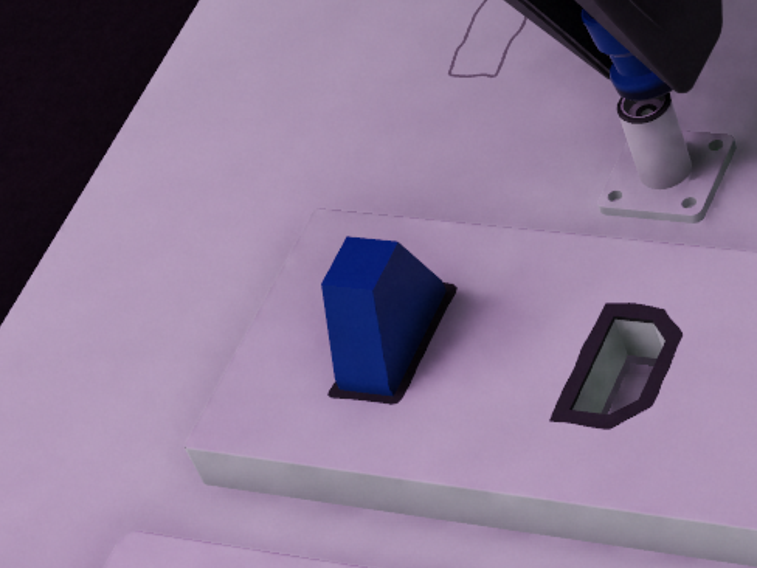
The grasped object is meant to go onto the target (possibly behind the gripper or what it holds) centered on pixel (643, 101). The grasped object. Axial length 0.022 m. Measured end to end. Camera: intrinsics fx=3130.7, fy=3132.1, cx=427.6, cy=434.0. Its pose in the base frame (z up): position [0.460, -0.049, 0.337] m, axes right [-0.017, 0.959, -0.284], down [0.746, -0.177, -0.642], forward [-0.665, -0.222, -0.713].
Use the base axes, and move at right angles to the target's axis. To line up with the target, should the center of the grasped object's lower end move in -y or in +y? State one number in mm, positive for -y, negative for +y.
3.1
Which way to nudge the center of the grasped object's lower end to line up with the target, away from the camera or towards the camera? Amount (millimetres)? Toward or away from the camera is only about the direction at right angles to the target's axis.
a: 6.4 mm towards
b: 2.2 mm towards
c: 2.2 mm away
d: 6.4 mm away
b
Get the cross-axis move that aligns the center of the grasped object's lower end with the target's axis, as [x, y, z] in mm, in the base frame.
[2.8, -3.1, 0.0]
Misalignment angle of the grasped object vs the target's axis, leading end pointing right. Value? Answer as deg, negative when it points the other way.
9
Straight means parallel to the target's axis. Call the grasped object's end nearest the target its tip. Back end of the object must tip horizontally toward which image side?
Right
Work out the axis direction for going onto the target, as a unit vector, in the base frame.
[0.00, 0.00, -1.00]
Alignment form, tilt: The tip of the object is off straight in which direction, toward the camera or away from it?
The tip is off straight by 10° toward the camera.
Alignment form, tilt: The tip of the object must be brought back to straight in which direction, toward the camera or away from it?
The tip must be brought back 10° away from the camera.
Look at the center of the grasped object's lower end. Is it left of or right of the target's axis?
right
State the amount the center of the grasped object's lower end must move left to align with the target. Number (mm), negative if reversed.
3.5
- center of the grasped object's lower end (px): [658, 72]
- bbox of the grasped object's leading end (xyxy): [617, 43, 700, 103]
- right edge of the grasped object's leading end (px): [699, 53]
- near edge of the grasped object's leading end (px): [665, 96]
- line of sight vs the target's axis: 49°
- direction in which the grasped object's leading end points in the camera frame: [0.44, 0.70, 0.57]
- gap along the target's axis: 2.5 mm
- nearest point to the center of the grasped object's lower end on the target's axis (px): [639, 89]
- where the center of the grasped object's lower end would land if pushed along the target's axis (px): [662, 85]
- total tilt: 13°
